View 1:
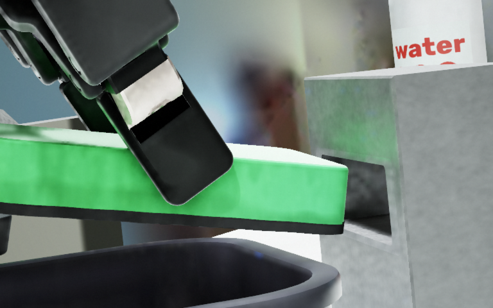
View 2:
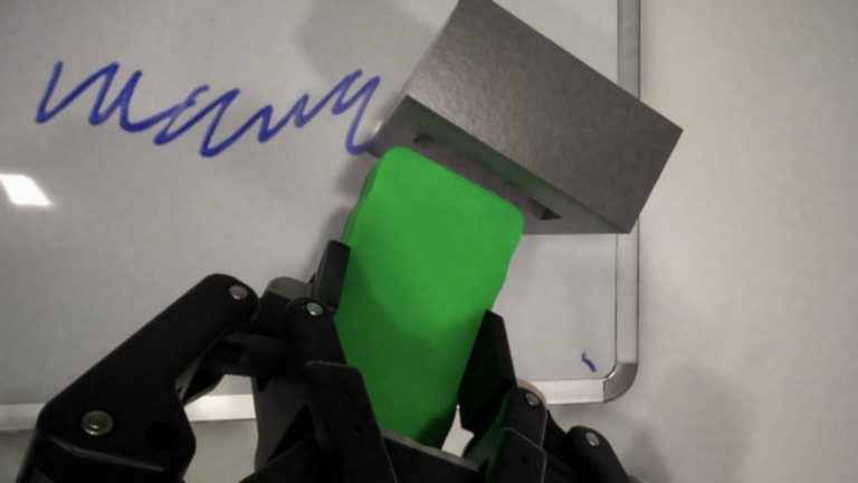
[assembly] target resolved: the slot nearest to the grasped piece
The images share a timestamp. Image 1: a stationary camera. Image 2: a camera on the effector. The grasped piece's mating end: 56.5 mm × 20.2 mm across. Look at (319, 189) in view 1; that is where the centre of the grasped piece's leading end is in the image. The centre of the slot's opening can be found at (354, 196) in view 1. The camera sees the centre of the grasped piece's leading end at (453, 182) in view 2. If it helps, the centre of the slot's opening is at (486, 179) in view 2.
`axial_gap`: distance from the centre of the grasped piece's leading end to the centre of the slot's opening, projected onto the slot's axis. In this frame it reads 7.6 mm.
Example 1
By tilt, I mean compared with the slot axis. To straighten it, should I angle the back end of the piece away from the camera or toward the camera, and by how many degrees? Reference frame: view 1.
Away from the camera, 6 degrees

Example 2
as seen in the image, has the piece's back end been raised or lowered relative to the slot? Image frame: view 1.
it's been raised.

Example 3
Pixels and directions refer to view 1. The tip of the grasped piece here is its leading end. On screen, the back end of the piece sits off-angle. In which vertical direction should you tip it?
Down

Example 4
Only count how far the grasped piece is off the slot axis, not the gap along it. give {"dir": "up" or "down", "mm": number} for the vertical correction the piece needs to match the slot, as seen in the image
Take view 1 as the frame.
{"dir": "down", "mm": 3.6}

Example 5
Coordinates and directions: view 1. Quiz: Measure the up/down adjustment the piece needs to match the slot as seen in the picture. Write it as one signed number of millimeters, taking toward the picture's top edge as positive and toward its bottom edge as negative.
-3.6 mm

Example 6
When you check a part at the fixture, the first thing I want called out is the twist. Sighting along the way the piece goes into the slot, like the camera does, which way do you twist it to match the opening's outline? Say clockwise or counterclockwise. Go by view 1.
counterclockwise

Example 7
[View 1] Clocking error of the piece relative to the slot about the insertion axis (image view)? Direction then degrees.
CW 3 deg

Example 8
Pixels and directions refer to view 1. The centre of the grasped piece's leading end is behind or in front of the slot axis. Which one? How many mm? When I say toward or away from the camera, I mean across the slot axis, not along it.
Behind, 10.1 mm

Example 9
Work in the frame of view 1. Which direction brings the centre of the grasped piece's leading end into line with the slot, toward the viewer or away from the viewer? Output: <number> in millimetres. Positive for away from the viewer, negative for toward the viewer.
-10.1
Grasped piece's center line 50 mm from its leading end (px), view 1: (164, 178)
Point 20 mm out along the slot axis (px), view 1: (291, 205)
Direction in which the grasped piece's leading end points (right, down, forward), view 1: [0.94, 0.08, 0.33]
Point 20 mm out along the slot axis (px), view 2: (459, 226)
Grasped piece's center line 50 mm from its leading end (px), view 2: (401, 311)
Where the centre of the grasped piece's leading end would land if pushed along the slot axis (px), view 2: (463, 163)
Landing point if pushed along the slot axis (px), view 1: (342, 186)

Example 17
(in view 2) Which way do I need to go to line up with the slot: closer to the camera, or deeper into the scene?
Deeper into the scene.
